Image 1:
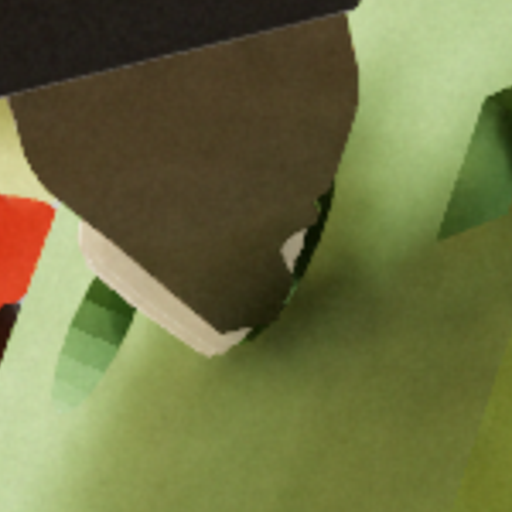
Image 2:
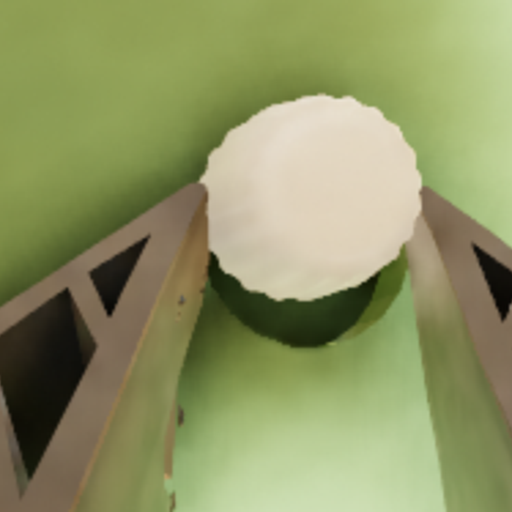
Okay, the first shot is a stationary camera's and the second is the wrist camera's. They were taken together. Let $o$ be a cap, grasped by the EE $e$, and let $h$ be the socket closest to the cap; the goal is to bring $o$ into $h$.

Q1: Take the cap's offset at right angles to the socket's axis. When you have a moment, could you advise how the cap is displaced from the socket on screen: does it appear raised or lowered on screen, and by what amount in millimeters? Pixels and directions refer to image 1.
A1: Lowered, 3 mm
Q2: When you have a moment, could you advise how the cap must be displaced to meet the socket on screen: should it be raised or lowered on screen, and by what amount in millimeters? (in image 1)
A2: Raised, 3 mm
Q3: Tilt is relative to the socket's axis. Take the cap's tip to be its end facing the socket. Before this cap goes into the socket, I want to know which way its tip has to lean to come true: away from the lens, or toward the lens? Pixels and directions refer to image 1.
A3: Toward the lens
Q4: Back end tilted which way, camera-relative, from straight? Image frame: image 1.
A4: Toward the camera.
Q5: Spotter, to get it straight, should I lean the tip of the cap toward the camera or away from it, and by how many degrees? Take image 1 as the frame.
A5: Toward the camera, 3°
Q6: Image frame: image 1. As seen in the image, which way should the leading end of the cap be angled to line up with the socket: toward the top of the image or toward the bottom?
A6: top
